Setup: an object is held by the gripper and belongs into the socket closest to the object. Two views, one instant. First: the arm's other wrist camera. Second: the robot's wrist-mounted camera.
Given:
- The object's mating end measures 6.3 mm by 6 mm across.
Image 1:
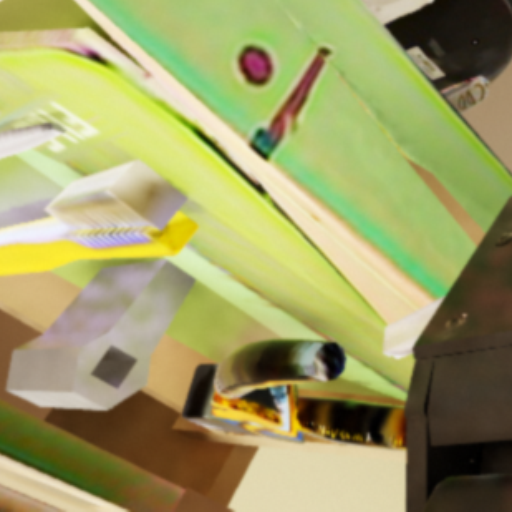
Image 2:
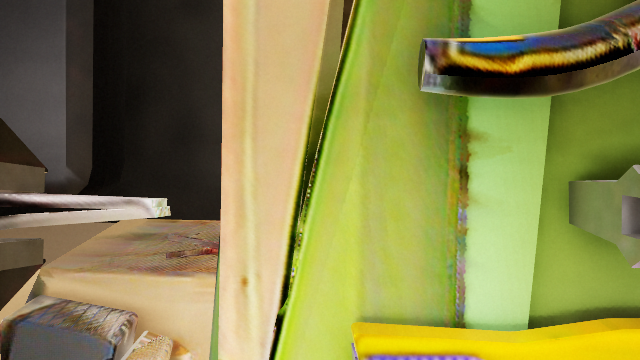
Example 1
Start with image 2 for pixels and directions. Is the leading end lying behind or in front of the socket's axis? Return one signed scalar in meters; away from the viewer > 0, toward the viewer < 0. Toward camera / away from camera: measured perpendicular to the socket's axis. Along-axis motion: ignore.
+0.0060
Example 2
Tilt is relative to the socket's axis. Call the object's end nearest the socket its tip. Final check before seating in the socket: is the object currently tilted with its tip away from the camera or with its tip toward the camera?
It is tilted with its tip 20° toward the camera.
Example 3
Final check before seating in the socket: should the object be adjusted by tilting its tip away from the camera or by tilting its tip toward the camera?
It should be adjusted by tilting its tip 20° away from the camera.
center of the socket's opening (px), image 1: (114, 366)
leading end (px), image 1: (390, 343)
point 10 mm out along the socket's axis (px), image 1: (133, 366)
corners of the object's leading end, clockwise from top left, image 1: (385, 326), (397, 334), (394, 360), (382, 352)
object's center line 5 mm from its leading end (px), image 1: (408, 334)
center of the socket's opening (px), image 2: (631, 216)
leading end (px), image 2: (162, 207)
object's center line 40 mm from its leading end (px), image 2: (13, 212)
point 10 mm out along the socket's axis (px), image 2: (585, 218)
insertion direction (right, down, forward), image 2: [1.00, -0.02, 0.04]
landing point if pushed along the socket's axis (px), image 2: (616, 196)
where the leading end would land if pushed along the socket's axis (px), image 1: (141, 351)
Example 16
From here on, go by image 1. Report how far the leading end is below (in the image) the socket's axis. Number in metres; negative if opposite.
-0.0040
